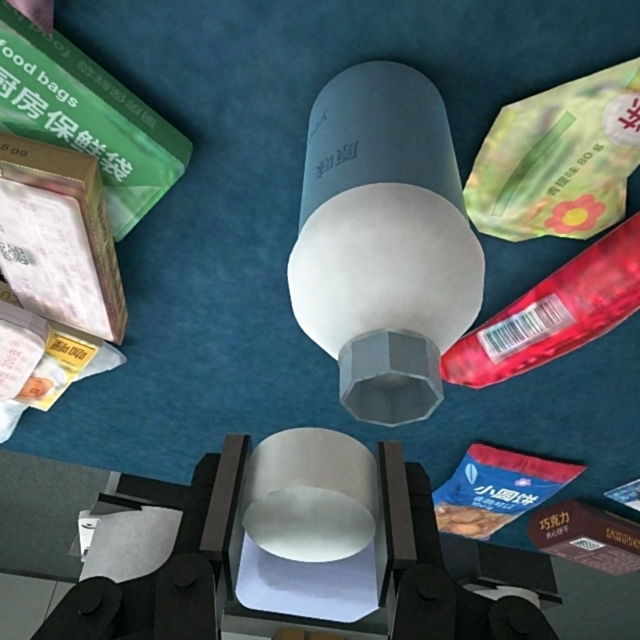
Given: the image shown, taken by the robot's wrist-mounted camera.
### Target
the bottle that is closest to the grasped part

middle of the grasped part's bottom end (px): (313, 470)
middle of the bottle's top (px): (390, 400)
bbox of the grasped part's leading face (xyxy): [249, 427, 377, 507]
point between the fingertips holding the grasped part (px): (311, 474)
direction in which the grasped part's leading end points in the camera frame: [0.05, -0.61, 0.79]
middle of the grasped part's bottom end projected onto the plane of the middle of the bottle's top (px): (316, 409)
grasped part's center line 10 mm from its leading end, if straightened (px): (311, 505)
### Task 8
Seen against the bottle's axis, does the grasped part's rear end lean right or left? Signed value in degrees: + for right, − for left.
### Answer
0.0
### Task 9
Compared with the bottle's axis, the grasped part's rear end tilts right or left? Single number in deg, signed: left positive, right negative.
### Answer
0.0
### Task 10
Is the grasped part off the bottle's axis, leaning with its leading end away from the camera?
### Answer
yes
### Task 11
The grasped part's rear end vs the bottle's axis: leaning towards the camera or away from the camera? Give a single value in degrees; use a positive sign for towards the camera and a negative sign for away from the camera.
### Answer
10.8
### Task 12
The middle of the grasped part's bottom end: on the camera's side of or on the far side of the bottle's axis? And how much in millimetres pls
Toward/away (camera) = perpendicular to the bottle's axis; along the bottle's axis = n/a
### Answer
5.6 mm to the far side
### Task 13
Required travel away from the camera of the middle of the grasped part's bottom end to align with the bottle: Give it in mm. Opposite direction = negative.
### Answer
-5.6
